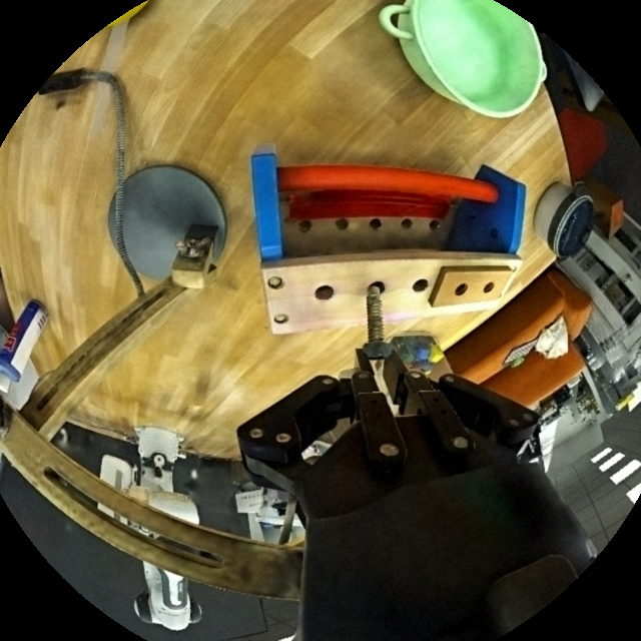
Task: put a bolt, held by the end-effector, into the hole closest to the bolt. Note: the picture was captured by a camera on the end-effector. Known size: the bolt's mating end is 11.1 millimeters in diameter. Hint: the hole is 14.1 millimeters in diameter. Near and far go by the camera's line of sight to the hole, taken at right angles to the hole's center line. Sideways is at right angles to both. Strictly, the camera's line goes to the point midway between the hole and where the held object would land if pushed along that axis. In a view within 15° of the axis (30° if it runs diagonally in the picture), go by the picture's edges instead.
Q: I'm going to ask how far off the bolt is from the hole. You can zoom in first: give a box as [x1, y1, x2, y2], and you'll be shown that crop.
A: [320, 240, 430, 350]
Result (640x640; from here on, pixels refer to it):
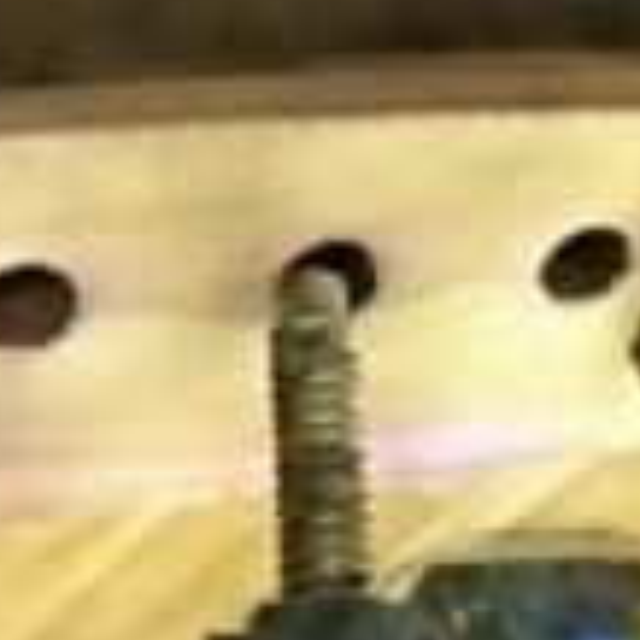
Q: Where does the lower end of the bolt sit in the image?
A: (310, 281)
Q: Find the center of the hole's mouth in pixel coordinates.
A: (326, 283)
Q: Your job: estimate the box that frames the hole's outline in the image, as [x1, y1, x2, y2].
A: [276, 242, 376, 323]
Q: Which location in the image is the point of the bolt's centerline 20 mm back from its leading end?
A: (319, 433)
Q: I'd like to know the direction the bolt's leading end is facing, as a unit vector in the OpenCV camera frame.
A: [0.02, -0.95, 0.30]
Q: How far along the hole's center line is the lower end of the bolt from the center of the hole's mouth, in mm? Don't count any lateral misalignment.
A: 7.8 mm
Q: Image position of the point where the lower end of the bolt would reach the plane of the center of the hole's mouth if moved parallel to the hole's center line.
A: (291, 241)
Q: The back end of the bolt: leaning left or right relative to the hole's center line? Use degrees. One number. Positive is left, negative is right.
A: 20
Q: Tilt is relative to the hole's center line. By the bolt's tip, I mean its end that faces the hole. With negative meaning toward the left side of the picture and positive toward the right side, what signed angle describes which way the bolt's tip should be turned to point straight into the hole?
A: -20°
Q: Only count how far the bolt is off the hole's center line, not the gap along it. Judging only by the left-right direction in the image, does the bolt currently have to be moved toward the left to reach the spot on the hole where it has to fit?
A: No
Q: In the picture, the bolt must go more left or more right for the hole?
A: More right
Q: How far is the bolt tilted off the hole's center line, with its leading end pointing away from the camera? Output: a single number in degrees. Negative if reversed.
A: -17
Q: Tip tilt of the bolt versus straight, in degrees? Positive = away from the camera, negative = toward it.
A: -17°
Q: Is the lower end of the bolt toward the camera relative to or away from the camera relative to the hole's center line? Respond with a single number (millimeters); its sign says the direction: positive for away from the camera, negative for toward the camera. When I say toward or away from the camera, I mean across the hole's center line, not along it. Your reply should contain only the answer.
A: -9.9
